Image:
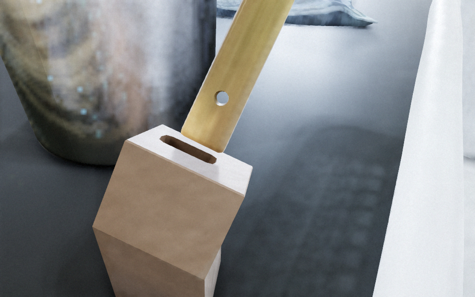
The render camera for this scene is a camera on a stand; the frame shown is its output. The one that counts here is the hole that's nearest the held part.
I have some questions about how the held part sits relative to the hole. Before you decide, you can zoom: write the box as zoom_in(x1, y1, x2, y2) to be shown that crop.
zoom_in(90, 0, 340, 250)
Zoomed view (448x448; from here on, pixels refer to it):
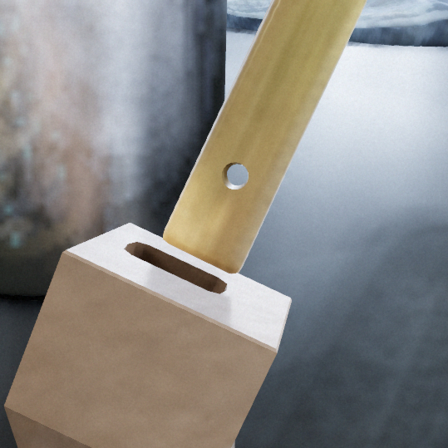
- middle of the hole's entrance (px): (177, 266)
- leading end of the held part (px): (199, 258)
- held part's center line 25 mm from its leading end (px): (247, 154)
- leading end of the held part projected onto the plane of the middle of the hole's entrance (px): (191, 274)
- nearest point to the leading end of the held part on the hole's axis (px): (184, 250)
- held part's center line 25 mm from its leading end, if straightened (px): (244, 153)
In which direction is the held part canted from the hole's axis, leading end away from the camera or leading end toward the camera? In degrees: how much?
0 degrees
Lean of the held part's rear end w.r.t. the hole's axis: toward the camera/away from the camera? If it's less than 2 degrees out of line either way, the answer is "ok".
ok
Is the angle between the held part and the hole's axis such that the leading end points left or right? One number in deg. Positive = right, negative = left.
-1
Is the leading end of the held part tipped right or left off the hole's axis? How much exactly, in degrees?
1 degree left
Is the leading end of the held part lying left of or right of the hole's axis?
right
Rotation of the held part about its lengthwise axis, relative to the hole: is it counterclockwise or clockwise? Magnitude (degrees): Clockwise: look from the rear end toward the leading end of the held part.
1 degree counterclockwise
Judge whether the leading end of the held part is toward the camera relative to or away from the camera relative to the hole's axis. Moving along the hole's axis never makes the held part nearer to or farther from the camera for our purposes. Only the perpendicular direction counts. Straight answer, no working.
toward
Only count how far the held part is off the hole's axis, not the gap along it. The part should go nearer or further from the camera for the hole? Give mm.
Further, 1.3 mm.
